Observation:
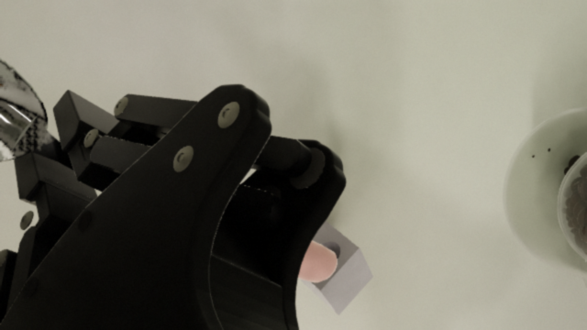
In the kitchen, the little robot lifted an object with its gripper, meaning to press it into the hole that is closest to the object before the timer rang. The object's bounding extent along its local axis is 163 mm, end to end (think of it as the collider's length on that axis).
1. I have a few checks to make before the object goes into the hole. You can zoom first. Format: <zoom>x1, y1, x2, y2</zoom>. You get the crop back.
<zoom>250, 190, 390, 330</zoom>
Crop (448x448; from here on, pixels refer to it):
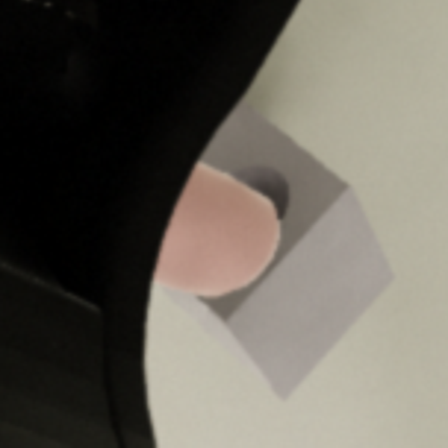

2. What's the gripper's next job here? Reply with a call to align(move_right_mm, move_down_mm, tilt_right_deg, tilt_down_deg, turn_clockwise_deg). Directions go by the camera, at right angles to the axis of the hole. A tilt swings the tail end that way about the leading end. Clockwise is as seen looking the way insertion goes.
align(-9.5, -19.2, 20, -3, 0)

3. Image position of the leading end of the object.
(254, 255)

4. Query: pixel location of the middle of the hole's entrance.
(238, 213)

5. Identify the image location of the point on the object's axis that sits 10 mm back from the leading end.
(209, 235)

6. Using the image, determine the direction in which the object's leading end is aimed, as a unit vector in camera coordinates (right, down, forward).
[0.57, 0.36, 0.74]

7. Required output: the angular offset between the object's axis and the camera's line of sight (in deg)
35°

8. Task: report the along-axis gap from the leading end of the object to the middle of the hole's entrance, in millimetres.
35 mm

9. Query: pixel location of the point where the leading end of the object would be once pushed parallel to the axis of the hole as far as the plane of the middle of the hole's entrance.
(310, 339)
